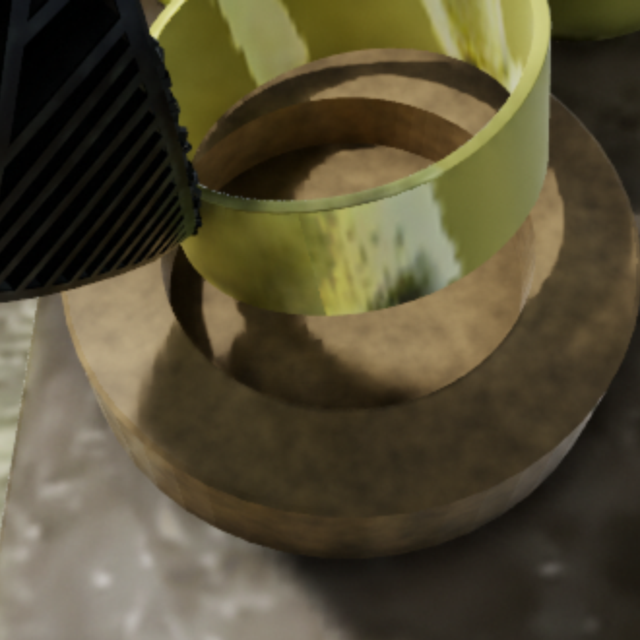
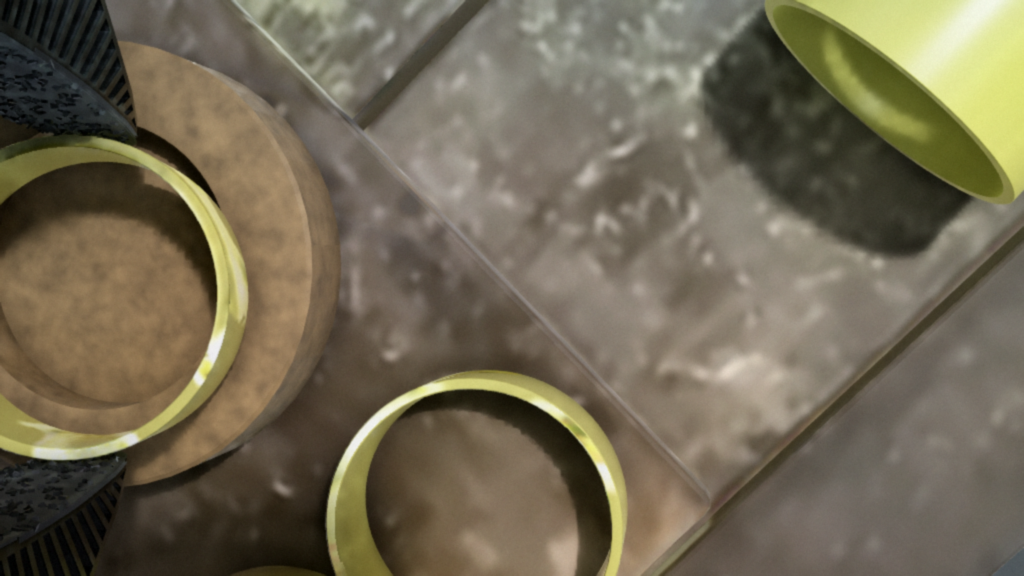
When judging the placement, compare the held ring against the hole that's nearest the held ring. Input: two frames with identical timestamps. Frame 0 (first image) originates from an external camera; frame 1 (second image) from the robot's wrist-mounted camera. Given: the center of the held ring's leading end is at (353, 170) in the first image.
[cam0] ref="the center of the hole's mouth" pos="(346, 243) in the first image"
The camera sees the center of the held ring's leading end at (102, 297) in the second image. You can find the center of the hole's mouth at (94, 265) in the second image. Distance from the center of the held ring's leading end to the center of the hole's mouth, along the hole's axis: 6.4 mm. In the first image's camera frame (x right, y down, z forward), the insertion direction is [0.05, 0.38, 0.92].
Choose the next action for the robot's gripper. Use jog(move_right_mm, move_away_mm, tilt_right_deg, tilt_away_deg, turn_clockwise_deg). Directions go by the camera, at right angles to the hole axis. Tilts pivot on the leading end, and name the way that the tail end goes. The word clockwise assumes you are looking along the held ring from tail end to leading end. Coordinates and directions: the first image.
jog(-0.4, -7.4, 11, -7, 0)
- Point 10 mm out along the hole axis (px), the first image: (349, 199)
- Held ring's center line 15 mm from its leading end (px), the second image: (76, 296)
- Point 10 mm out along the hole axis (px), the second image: (65, 265)
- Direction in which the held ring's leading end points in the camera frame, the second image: [-0.07, 0.02, 1.00]
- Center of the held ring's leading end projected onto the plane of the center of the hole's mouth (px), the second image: (119, 296)
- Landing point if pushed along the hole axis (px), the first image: (351, 199)
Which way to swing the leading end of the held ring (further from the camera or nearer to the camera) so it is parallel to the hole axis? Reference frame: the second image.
Nearer
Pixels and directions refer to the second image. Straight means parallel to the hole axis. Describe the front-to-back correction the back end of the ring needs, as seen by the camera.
Leaning away from the camera
